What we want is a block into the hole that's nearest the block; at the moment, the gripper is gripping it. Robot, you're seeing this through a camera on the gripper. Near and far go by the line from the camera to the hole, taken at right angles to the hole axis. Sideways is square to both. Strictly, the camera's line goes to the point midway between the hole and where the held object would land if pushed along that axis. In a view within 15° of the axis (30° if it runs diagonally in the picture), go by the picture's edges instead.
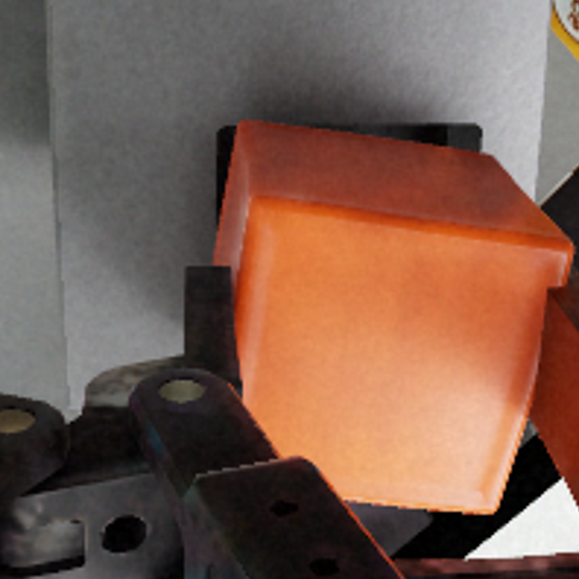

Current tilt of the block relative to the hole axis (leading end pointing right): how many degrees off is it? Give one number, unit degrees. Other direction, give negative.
0
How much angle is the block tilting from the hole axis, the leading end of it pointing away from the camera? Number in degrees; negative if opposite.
-1
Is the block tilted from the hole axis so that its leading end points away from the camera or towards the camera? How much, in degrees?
1° towards
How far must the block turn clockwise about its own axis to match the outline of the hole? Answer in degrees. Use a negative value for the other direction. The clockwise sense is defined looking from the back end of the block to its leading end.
-9
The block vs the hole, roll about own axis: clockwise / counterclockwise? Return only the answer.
Clockwise
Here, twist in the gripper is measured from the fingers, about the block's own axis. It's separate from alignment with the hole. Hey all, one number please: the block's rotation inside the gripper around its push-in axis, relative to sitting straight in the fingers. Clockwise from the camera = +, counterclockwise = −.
9°
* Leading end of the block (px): (344, 254)
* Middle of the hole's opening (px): (346, 248)
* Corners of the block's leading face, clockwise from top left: (236, 113), (496, 152), (439, 380), (197, 351)
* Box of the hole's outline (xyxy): [215, 123, 483, 365]
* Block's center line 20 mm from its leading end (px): (360, 300)
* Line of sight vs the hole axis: 22°
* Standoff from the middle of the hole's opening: 2 mm
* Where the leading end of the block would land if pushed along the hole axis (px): (343, 250)
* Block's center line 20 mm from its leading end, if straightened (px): (359, 298)
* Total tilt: 1°
